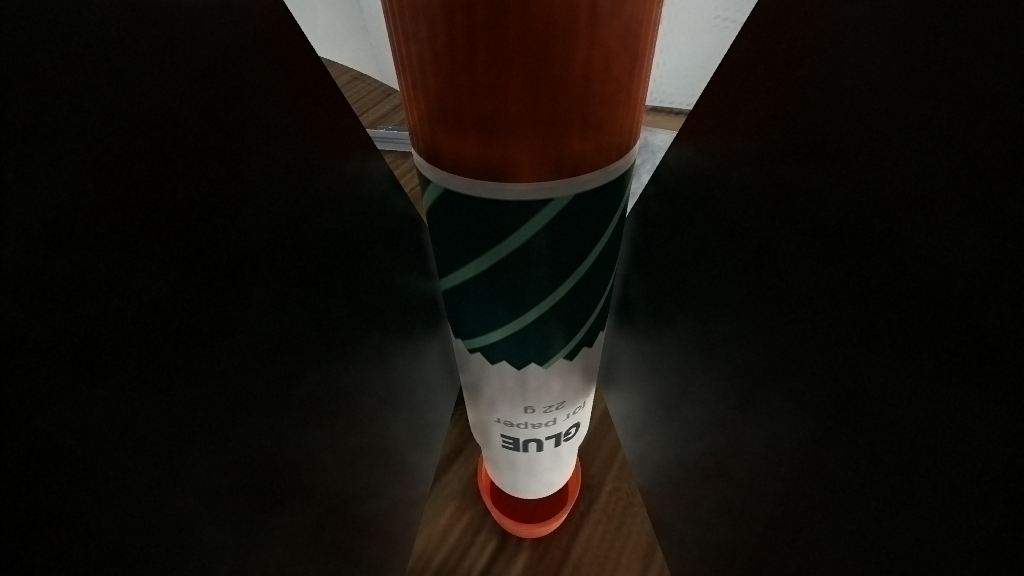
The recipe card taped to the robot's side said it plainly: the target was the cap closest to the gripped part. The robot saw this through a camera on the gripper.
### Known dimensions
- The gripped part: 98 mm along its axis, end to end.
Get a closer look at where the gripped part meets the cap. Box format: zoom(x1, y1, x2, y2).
zoom(260, 106, 730, 576)
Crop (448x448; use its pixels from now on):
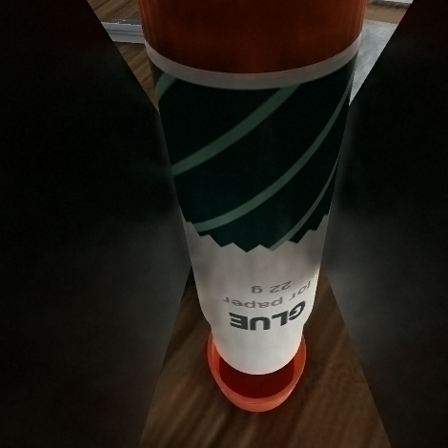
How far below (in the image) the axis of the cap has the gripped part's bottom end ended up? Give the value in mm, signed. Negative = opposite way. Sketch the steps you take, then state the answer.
Bottom at (256, 327), cap at (256, 347)
Gap along the axis ≈ 5.3 mm
Pushed straight in, it lands at (256, 332)
Its miss has a component of 14.5 px toward the top of the picture
Scale that way ≈ 3.89 px/mm
Offset = 14.5 / 3.89 = 3.7 mm
Final answer: -3.7
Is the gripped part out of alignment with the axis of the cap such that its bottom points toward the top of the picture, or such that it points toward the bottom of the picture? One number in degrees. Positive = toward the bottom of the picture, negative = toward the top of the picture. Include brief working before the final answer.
Bottom at (256, 327)
50 mm back along its center line: (254, 196)
If it were straight, that would be at (256, 244)
The difference has a component of 50.8 px toward the top of the picture
At about 5.2 px/mm, that's 50.8 / 5.2 = 9.8 mm
Its upper end leans asin(9.8 / 50) = 11° that way, so its bottom points toward the bottom of the picture
Final answer: 11
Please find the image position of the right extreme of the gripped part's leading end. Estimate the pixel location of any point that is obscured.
(301, 327)
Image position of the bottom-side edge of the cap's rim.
(257, 398)
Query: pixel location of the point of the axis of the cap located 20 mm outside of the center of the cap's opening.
(256, 327)
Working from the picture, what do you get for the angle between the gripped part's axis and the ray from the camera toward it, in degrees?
26
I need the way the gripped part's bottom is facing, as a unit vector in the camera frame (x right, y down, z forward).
[0.04, 0.73, 0.68]
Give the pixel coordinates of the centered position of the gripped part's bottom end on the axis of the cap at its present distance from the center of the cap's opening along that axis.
(256, 342)
